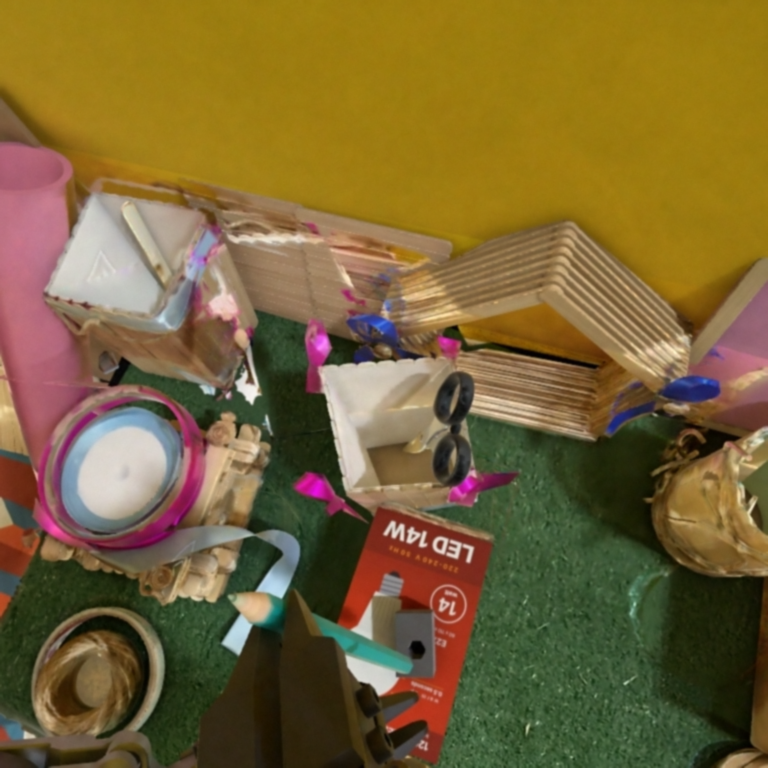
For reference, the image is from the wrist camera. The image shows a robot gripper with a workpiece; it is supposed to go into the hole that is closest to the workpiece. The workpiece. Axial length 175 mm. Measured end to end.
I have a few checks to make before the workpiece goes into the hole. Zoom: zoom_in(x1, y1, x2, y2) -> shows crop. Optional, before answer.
zoom_in(370, 620, 470, 720)
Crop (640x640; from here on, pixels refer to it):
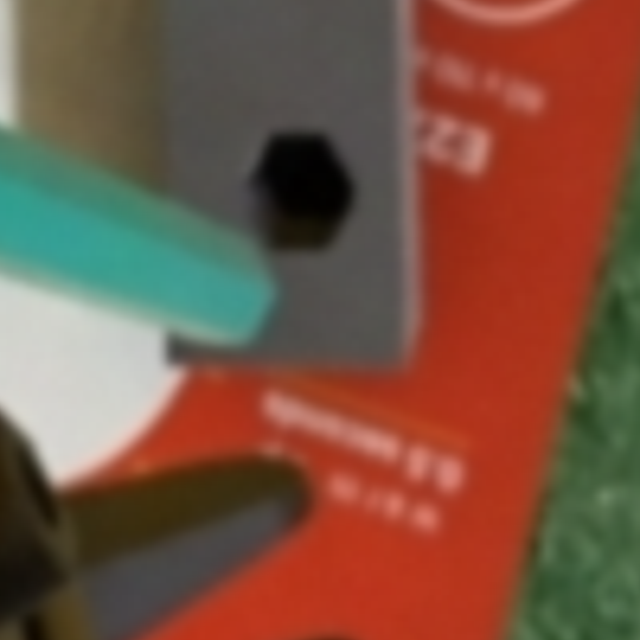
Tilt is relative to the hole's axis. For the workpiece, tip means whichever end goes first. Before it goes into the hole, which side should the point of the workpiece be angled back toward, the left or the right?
It should be angled back toward the left.
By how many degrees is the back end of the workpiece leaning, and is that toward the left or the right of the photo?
7°, toward the left.
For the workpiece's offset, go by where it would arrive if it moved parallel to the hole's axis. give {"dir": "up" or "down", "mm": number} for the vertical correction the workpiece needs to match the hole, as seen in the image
{"dir": "up", "mm": 2.9}
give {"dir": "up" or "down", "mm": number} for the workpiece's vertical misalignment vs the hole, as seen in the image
{"dir": "down", "mm": 2.9}
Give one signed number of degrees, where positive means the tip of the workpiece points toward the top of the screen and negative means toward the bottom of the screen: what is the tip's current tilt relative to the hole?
-12
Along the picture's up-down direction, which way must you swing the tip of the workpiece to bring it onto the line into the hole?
Upward
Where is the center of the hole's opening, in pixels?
(296, 192)
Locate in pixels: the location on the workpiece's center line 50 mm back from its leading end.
(49, 220)
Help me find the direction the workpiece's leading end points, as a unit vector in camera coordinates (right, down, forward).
[0.24, 0.48, 0.84]
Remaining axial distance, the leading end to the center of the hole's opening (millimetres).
Unclear when looking along the axis: probably 9 to 43 mm. A look from the side would settle it.
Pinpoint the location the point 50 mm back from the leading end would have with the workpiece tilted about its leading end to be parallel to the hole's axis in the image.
(148, 413)
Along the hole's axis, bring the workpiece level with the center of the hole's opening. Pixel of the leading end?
(261, 231)
